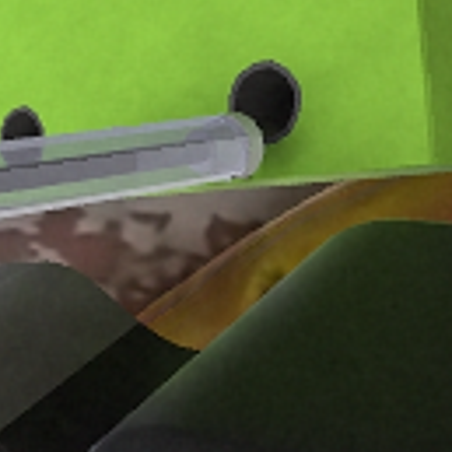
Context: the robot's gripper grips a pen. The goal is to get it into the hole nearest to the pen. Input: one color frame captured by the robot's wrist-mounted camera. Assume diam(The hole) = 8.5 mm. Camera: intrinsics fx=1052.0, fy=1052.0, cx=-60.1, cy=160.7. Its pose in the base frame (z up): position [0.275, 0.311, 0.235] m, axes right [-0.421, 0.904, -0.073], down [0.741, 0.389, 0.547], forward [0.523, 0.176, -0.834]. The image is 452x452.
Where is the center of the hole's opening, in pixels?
(263, 103)
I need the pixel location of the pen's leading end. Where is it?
(241, 144)
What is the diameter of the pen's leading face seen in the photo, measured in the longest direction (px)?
66
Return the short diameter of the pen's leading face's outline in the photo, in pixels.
51
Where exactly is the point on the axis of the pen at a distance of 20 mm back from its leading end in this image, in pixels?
(115, 163)
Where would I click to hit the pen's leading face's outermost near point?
(267, 147)
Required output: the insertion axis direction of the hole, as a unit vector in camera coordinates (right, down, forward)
[0.78, 0.01, 0.62]
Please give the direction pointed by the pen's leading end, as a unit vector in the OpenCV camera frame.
[0.83, -0.11, 0.55]
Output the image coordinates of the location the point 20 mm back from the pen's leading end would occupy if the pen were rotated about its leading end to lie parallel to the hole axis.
(127, 141)
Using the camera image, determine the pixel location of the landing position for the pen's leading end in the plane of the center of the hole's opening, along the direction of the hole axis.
(265, 145)
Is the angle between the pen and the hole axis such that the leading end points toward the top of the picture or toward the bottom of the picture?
Up
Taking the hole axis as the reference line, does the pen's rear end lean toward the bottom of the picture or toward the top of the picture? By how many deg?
7° down
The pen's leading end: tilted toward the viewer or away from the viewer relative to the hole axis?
Toward
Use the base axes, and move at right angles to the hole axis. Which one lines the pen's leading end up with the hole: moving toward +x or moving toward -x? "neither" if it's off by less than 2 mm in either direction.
-x
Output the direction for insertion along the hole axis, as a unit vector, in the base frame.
[0.00, 0.82, -0.57]
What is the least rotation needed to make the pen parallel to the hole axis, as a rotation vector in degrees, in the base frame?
[1, -5, -7]
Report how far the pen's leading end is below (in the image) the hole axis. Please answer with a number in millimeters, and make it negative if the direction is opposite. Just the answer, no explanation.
5.1
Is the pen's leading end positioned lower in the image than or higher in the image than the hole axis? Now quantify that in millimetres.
5.1 mm lower
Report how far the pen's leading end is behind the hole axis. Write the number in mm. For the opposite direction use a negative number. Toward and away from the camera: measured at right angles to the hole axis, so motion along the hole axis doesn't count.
-0.7
